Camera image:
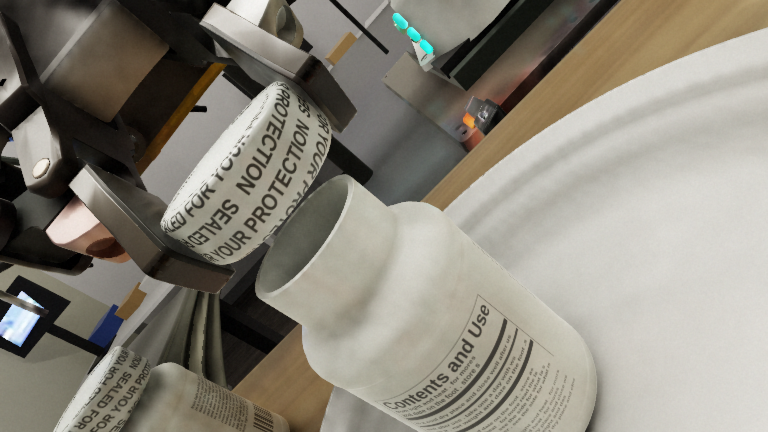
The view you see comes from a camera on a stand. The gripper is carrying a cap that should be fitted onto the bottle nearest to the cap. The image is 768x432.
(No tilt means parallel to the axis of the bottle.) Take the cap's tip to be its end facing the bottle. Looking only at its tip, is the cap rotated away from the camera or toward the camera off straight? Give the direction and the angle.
Away from the camera, 1.6°
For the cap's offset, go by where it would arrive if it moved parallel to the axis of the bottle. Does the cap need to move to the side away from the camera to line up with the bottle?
No
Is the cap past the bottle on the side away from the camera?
Yes
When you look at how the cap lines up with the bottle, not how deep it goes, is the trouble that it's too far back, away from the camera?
Yes
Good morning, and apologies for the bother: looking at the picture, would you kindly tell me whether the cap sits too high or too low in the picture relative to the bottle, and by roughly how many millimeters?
Too high, by 3.6 mm
